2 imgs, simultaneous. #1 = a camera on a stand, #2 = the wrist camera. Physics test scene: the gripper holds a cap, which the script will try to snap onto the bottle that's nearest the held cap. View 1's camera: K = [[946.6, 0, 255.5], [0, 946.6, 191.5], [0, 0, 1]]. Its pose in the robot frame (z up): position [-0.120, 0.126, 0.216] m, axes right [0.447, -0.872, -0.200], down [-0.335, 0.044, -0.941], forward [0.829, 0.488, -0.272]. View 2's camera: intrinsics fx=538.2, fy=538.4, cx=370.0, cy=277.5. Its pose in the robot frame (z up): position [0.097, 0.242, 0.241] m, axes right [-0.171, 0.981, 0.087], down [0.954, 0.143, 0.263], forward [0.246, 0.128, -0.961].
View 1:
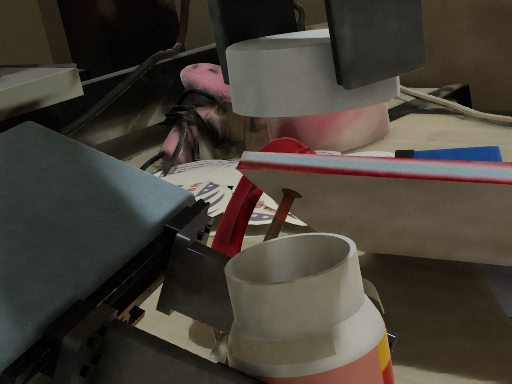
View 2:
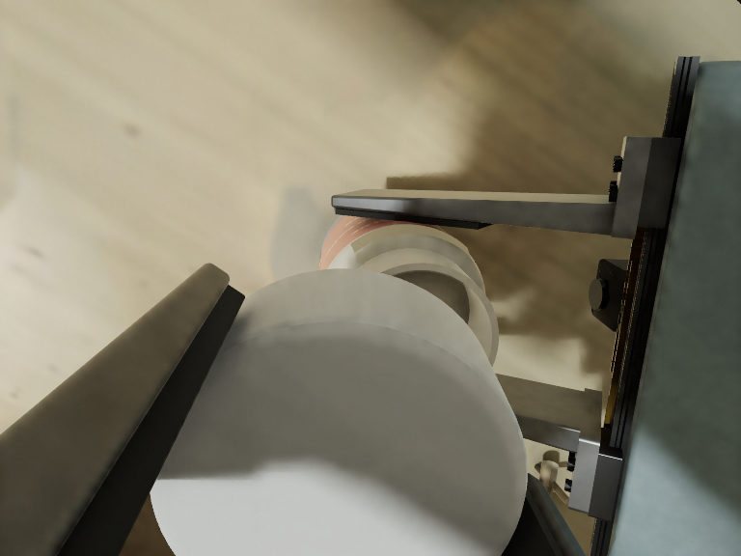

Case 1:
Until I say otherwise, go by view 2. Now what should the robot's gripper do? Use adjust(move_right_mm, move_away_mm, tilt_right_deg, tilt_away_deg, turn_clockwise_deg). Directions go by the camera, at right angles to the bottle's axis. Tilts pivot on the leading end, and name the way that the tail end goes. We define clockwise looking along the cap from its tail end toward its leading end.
adjust(19.2, 16.1, 5, -2, 0)
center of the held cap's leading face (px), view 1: (316, 100)
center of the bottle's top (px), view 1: (289, 256)
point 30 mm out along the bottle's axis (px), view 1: (272, 175)
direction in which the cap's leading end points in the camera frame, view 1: [0.11, 0.96, 0.24]
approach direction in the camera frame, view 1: [0.20, 0.94, 0.27]
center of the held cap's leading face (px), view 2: (343, 414)
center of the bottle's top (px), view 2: (417, 344)
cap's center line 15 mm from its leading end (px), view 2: (340, 472)
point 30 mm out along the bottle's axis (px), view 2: (440, 394)
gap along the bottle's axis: 55.5 mm
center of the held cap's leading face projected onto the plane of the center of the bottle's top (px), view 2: (335, 310)
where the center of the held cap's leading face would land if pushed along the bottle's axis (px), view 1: (346, 263)

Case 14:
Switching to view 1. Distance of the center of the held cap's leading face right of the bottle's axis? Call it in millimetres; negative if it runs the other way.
+18.4

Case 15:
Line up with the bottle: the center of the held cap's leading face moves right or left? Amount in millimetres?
left, 18.4 mm

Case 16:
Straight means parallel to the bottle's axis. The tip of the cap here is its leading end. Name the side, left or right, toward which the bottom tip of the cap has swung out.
left

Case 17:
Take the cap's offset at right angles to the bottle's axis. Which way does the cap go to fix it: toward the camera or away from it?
Away from the camera, 17.0 mm.

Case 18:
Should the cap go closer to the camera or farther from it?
Farther
